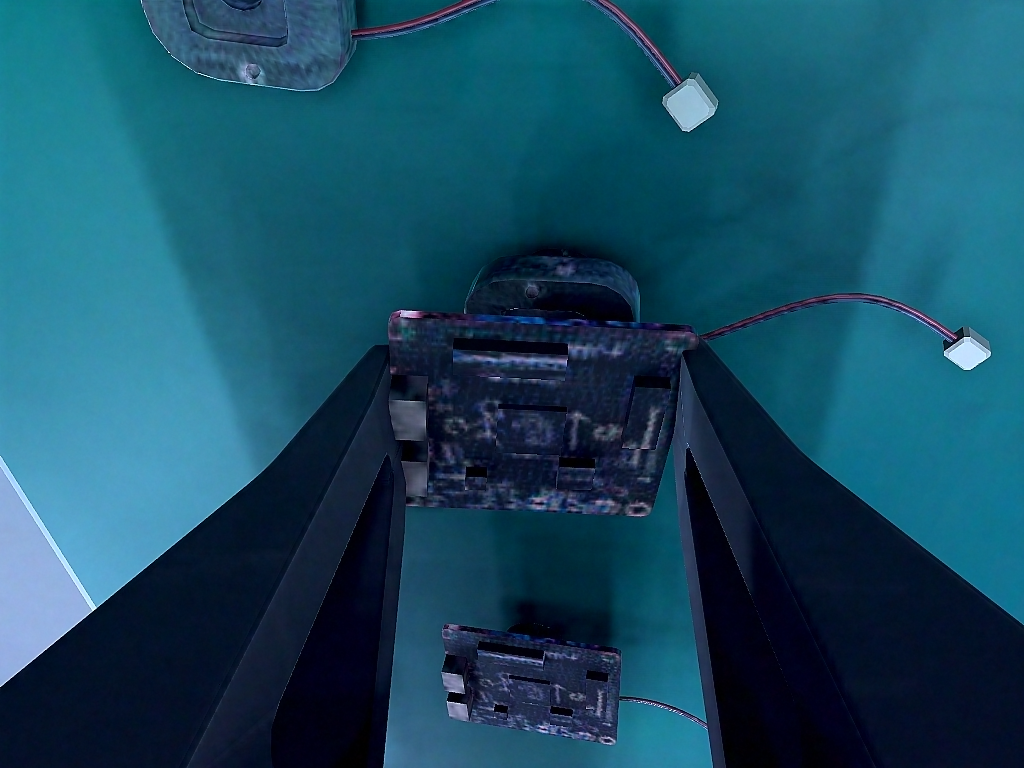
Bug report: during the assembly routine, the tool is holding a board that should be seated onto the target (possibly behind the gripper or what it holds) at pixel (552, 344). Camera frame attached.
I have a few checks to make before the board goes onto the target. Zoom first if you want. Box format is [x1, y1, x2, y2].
[280, 230, 740, 690]
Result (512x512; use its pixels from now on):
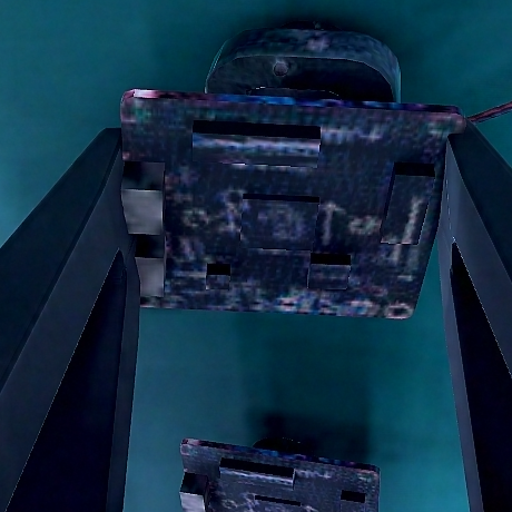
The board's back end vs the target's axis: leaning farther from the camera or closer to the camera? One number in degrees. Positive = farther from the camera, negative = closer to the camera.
1
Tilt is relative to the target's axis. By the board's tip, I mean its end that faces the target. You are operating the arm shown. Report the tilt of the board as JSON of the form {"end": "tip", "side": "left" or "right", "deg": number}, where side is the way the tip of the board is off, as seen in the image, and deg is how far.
{"end": "tip", "side": "left", "deg": 10}
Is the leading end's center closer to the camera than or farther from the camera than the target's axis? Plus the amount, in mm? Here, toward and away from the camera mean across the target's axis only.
0.2 mm farther
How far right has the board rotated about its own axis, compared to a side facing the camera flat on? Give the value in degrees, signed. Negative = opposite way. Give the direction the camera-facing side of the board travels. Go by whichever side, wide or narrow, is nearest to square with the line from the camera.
4
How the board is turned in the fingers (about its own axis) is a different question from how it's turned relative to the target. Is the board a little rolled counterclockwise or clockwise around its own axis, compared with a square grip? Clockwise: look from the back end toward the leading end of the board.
Clockwise
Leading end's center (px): [282, 208]
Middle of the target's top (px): [303, 127]
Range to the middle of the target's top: 13.9 cm
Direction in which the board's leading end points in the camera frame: [0.01, -0.72, 0.69]
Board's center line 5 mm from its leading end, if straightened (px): [275, 238]
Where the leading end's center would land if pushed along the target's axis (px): [302, 127]
